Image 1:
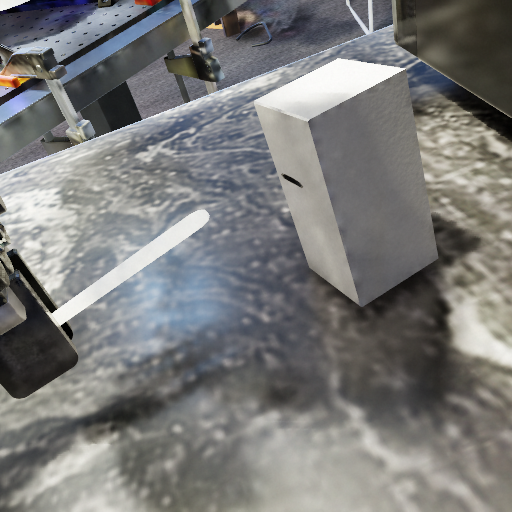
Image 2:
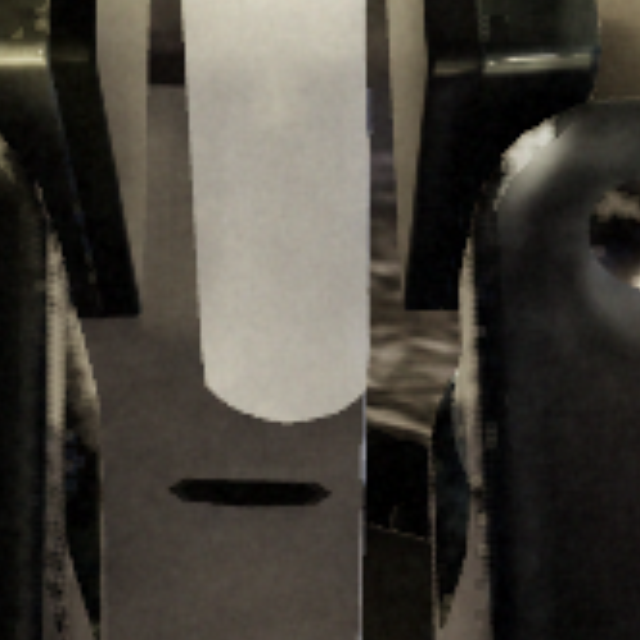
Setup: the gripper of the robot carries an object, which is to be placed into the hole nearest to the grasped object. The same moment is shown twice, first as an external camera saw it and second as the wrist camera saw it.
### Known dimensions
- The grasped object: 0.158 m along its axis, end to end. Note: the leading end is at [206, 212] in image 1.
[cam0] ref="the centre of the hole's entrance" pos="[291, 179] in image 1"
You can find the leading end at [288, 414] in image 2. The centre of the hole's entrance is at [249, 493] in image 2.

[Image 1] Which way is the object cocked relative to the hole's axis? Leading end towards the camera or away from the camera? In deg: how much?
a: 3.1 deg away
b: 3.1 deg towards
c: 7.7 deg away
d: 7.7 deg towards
b
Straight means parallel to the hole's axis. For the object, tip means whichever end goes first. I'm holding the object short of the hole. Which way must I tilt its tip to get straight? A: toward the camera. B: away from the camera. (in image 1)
B
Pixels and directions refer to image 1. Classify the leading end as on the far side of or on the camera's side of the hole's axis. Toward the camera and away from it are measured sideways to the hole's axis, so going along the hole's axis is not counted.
Far side
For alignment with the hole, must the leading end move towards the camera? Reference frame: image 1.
Yes
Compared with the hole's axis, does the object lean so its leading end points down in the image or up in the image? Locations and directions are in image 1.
Up
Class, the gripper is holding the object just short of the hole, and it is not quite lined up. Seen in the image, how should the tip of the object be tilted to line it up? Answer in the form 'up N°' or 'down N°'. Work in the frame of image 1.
down 7.1°
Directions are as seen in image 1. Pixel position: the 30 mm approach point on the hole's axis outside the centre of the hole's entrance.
[218, 220]
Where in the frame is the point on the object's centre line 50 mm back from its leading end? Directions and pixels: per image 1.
[84, 300]
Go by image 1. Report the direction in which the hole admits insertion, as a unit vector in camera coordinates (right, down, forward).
[0.84, -0.49, 0.23]
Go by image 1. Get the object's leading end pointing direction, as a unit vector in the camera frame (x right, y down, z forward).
[0.79, -0.59, 0.16]
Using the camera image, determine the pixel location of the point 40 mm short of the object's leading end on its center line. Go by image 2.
[264, 128]
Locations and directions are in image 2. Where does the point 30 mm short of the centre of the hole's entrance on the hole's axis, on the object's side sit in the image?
[229, 391]
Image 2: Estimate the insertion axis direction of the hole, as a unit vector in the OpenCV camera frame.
[0.06, 0.40, 0.92]
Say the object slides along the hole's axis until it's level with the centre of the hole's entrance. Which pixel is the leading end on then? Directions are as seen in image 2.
[299, 518]
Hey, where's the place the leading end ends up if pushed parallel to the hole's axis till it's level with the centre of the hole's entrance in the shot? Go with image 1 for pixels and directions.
[282, 170]
